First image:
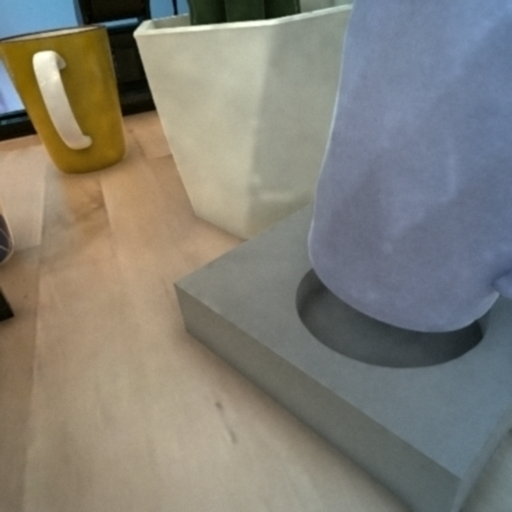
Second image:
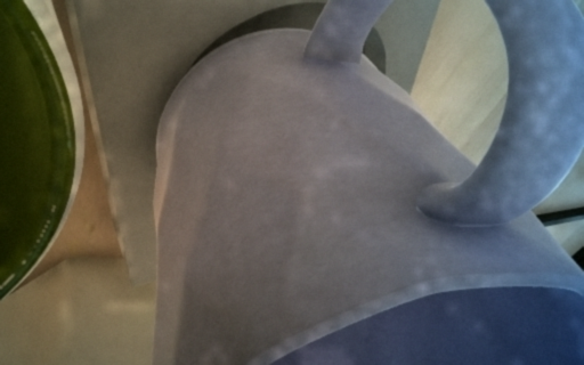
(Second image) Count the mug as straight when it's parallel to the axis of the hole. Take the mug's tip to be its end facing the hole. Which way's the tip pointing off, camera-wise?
Away from the camera.
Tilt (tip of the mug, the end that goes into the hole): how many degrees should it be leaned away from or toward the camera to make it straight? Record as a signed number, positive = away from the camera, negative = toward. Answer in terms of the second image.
-15°
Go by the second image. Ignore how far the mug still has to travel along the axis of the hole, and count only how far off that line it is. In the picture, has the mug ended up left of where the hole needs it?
Yes
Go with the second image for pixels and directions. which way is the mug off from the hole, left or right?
left
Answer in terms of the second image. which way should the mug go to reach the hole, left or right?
right
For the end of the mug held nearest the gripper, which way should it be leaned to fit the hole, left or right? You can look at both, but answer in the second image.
right
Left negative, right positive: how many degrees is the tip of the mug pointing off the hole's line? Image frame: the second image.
4°
